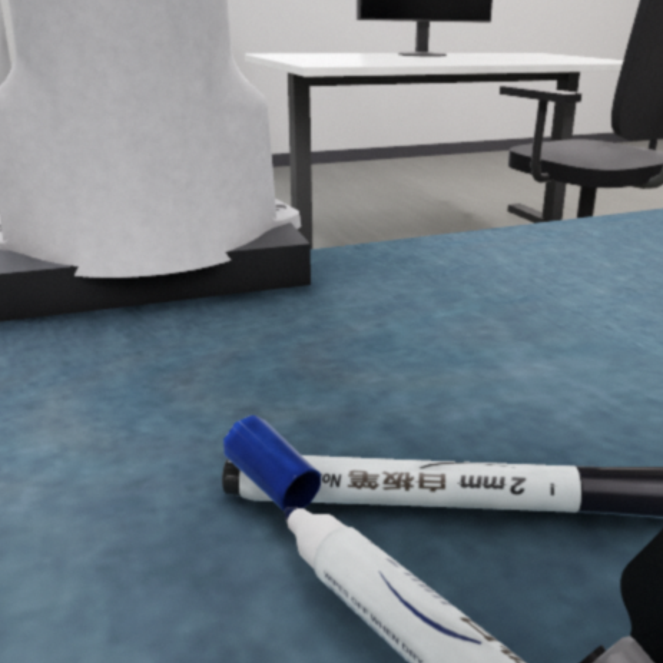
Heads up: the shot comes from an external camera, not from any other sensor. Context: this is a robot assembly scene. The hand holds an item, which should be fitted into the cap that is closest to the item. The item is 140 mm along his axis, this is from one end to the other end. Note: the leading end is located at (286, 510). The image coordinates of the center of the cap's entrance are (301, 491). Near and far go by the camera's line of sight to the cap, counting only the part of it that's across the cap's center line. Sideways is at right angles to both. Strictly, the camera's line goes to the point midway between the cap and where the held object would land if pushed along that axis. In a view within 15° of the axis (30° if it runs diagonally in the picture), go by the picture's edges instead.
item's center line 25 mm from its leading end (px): (335, 551)
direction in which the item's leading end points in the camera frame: [-0.60, -0.17, 0.78]
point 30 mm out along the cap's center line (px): (370, 556)
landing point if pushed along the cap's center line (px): (281, 505)
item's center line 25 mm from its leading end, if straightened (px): (343, 566)

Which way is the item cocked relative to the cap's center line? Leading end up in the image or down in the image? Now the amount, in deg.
3 degrees down

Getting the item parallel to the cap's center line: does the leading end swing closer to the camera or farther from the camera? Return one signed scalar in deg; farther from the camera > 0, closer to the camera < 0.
-15

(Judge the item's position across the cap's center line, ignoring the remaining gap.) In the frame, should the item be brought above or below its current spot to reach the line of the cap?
Above

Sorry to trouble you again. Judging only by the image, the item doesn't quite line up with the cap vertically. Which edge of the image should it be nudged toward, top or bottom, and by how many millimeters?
Top, 7 mm

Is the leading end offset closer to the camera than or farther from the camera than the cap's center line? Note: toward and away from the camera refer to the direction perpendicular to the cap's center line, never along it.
closer
